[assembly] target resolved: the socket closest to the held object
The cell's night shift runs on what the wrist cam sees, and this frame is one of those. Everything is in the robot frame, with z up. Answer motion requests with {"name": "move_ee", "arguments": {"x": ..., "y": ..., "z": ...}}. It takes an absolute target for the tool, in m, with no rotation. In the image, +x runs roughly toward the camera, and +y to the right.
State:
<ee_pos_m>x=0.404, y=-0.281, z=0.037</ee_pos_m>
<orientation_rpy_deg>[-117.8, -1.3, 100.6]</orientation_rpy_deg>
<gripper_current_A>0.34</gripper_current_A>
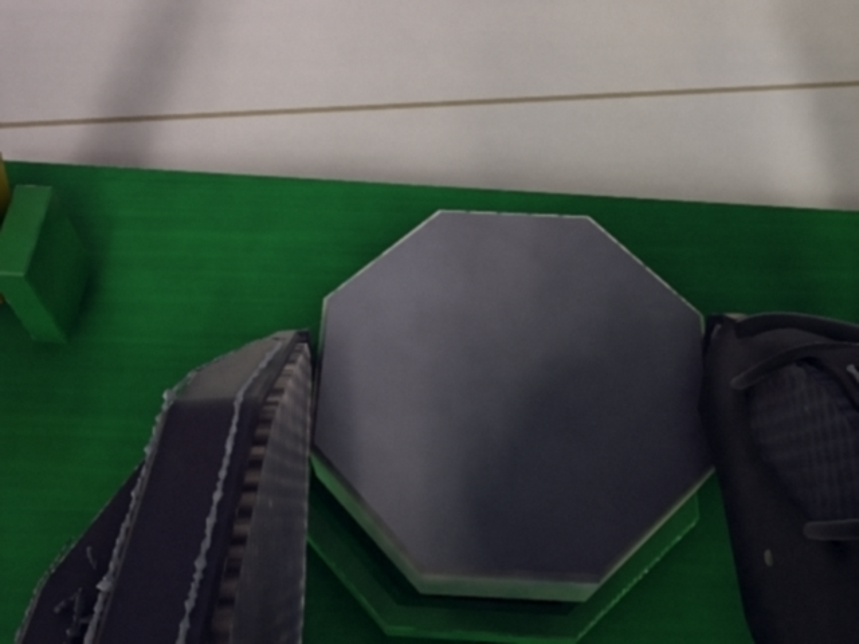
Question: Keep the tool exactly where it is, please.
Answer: {"name": "move_ee", "arguments": {"x": 0.404, "y": -0.281, "z": 0.037}}

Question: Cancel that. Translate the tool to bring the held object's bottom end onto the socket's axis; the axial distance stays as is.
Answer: {"name": "move_ee", "arguments": {"x": 0.402, "y": -0.283, "z": 0.037}}
